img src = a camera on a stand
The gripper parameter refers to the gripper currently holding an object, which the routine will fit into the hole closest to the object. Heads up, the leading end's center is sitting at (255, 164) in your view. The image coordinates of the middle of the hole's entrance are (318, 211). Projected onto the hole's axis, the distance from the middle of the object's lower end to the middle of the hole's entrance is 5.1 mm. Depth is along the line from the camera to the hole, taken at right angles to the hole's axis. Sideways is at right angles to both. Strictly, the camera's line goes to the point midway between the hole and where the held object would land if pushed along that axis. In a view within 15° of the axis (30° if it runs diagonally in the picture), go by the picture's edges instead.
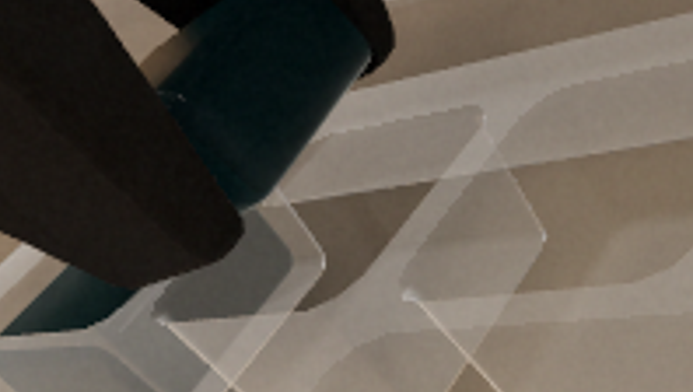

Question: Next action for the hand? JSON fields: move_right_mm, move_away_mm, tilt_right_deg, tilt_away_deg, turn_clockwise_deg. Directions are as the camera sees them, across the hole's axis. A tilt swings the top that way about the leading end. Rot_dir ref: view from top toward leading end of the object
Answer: {"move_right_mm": 1.5, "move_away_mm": -2.3, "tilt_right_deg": 8, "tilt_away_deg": -7, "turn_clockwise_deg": 9}
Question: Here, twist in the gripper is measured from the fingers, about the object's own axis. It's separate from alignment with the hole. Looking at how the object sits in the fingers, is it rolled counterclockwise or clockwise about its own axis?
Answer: Counterclockwise
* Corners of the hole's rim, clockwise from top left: (305, 141), (497, 102), (336, 306), (136, 322)
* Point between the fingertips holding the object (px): (277, 167)
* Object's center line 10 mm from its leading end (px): (152, 67)
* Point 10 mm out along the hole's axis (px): (237, 109)
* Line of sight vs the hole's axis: 69°
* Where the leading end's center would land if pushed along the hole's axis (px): (296, 215)
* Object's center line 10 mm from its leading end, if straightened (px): (169, 58)
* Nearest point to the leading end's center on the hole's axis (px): (277, 160)
